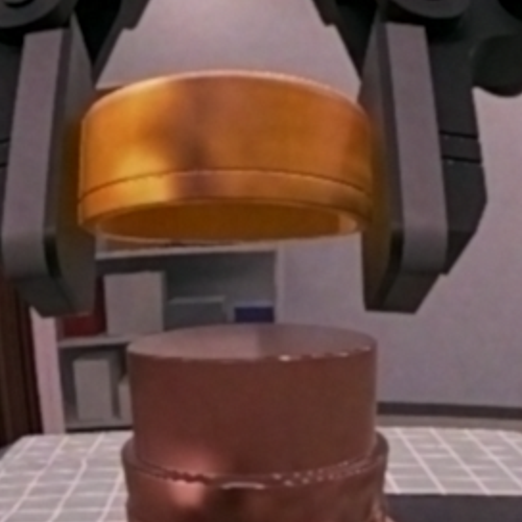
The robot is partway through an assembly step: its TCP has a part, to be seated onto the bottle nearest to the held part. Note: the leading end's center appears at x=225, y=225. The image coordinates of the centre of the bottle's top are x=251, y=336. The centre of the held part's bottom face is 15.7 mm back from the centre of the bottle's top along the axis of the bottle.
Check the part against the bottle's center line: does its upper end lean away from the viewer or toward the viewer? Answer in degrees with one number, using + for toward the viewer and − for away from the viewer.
-8
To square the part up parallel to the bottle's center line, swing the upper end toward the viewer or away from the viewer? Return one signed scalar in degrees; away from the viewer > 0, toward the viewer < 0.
-8
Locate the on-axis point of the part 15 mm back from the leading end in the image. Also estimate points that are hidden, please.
x=225, y=124
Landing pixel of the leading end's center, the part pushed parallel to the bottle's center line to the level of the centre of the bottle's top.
x=228, y=334
